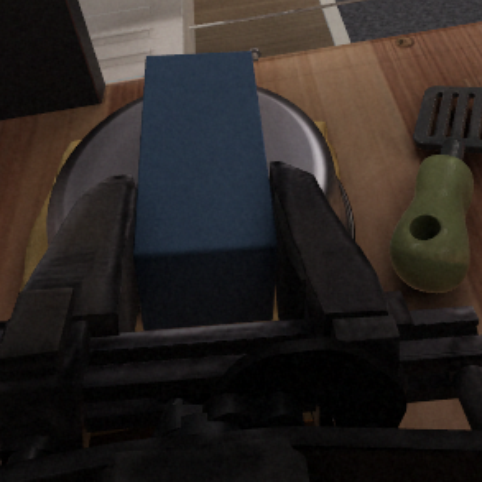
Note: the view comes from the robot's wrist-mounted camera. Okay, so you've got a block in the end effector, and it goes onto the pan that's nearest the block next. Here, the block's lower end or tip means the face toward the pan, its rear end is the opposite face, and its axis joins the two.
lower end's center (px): (204, 211)
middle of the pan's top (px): (188, 171)
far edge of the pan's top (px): (166, 85)
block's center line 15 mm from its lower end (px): (203, 175)
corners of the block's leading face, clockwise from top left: (152, 128), (249, 122), (273, 322), (142, 333)
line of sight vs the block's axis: 36°
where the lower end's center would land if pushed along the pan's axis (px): (211, 239)
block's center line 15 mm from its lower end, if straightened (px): (194, 173)
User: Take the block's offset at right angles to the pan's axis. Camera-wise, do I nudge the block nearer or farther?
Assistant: farther
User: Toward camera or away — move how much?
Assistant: 26.2 mm away from the camera.
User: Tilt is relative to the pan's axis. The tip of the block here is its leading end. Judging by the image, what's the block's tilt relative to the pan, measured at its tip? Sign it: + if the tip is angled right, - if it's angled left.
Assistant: -8°
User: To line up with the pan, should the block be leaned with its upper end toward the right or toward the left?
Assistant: Its upper end should be leaned toward the left.
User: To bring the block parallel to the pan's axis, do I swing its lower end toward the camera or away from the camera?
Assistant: toward
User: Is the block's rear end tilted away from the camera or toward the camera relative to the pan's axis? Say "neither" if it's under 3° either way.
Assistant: toward
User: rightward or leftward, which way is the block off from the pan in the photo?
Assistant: rightward
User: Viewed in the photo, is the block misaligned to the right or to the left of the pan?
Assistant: Right
